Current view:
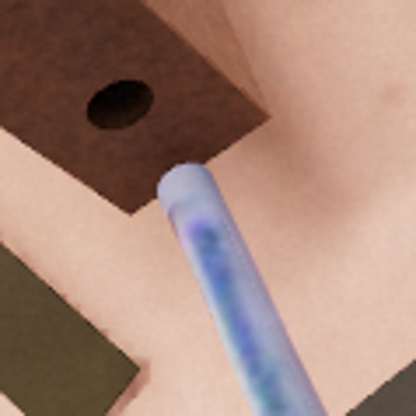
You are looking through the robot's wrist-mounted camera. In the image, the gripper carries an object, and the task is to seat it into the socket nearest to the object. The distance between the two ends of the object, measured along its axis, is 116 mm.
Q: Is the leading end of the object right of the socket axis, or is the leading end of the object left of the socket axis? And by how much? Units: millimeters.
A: Right, 4 mm
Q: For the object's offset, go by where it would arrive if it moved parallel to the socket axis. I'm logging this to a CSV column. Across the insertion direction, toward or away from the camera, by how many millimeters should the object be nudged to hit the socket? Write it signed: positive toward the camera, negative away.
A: 13
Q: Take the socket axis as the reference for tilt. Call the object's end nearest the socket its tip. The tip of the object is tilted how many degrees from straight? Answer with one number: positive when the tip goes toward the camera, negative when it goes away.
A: -10.8°
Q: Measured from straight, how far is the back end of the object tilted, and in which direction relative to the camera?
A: 10.8°, toward the camera
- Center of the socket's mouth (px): [120, 105]
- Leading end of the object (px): [185, 187]
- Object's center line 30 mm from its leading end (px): [261, 347]
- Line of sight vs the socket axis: 48.2 degrees
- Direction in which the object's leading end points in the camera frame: [-0.29, -0.69, 0.66]
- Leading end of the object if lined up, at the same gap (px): [132, 137]
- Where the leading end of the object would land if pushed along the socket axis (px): [173, 156]
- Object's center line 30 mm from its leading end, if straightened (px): [259, 378]
